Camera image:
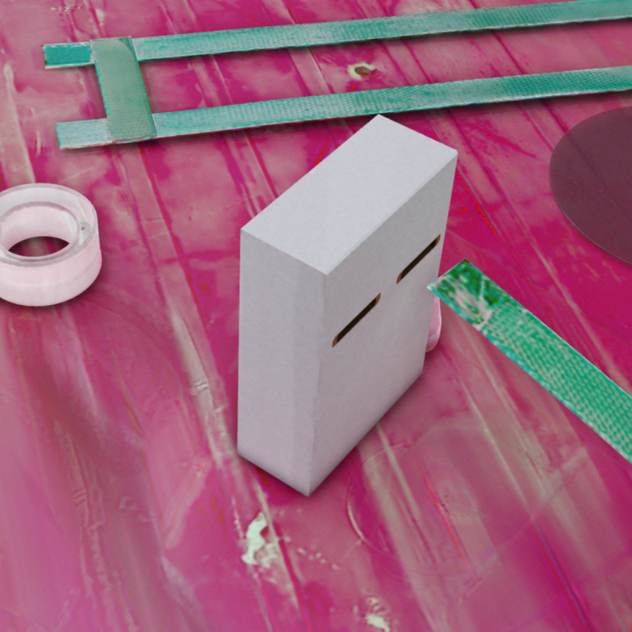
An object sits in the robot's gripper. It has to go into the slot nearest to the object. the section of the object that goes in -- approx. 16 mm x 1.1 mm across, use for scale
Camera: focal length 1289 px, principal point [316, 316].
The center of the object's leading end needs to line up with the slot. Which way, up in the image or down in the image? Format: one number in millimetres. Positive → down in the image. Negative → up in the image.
0
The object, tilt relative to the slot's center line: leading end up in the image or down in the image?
Up
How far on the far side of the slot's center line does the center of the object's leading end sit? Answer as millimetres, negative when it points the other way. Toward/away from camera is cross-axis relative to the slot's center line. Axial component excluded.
0
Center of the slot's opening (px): [418, 258]
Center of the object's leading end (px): [446, 272]
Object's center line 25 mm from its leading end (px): [515, 334]
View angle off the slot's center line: 70°
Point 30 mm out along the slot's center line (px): [516, 308]
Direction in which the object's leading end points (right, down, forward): [-0.69, -0.65, 0.31]
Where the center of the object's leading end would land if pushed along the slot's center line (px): [418, 258]
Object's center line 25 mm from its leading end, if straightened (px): [528, 314]
